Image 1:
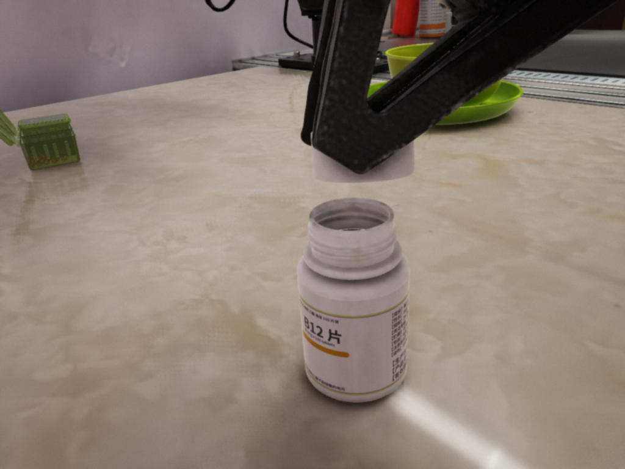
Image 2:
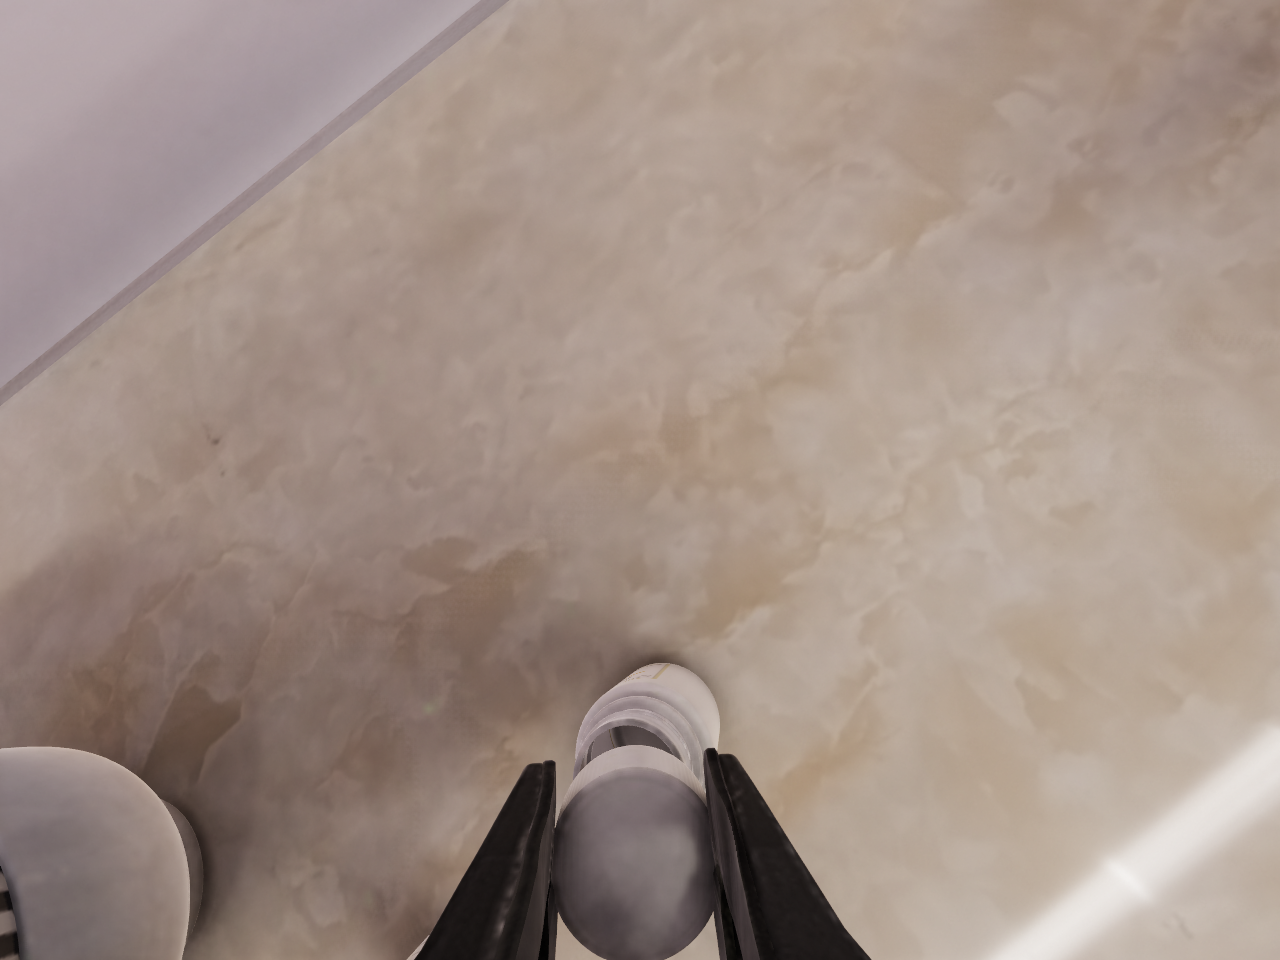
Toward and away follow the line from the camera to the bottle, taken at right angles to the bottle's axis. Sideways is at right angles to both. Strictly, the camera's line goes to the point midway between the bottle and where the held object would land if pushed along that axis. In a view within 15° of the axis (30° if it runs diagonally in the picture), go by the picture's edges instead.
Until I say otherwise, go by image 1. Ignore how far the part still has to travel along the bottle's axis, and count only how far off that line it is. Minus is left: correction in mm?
-4 mm
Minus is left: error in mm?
4 mm
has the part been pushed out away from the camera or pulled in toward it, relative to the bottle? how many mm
pushed out away from the camera, 4 mm
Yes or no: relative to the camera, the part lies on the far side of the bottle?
Yes
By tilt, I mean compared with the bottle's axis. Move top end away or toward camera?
toward
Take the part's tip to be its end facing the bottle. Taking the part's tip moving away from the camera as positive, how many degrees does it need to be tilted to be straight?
11°
